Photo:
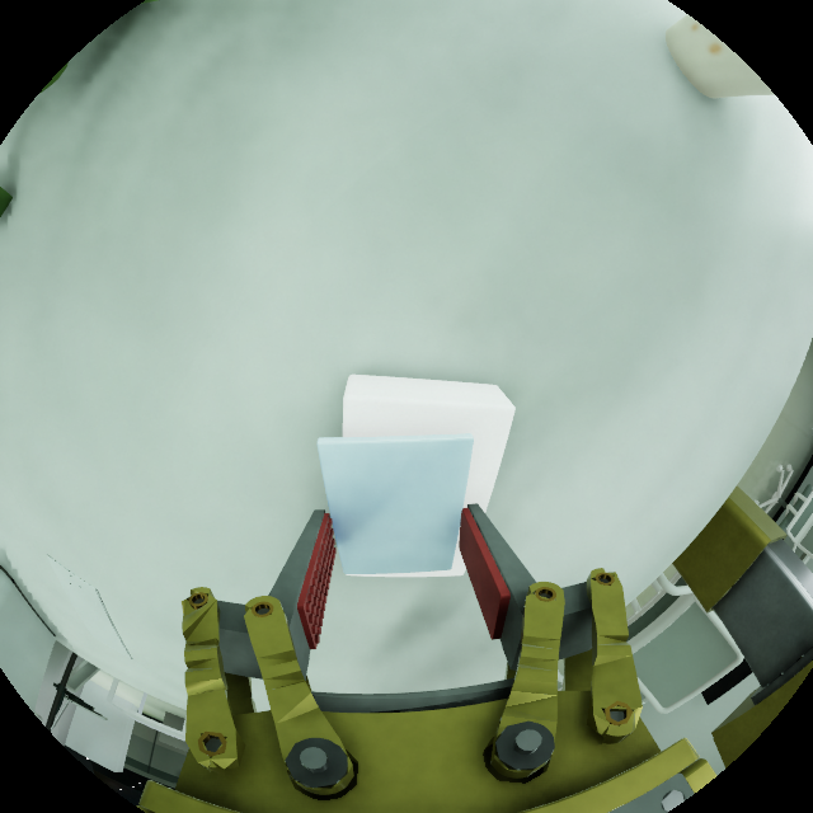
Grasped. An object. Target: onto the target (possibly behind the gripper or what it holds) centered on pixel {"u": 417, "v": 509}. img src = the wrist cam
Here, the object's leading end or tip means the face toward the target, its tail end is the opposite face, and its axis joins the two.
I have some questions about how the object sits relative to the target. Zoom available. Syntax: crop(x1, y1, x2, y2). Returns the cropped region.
crop(240, 290, 690, 740)
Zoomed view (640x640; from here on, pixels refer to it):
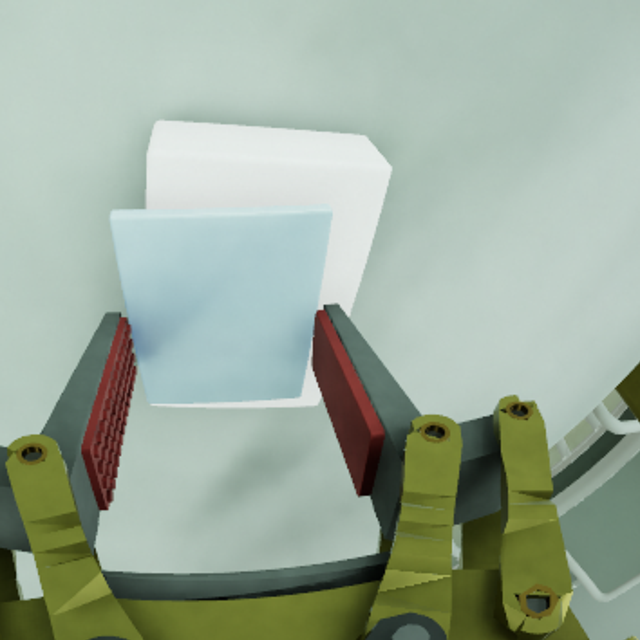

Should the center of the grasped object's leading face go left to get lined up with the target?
No

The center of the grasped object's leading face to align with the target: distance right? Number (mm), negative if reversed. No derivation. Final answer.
+9

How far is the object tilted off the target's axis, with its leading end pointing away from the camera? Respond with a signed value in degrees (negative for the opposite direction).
-4

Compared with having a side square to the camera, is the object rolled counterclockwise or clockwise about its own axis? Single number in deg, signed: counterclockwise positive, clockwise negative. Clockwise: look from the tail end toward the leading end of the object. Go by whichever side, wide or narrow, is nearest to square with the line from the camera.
-2

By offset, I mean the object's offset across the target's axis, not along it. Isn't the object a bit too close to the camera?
Yes

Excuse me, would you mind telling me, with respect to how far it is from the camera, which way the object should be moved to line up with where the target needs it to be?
Farther from the camera

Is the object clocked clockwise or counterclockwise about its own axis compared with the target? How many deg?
Counterclockwise, 6°

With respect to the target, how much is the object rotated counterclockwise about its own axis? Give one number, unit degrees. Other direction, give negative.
+6
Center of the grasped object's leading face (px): (222, 320)
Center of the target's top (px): (252, 312)
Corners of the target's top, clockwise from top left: (146, 150), (395, 166), (319, 407), (148, 407)
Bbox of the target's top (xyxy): [146, 150, 395, 407]
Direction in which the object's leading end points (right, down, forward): [-0.07, -0.49, 0.87]
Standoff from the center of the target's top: 4 mm
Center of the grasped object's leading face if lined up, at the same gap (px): (253, 320)
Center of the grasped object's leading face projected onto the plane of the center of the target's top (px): (222, 312)
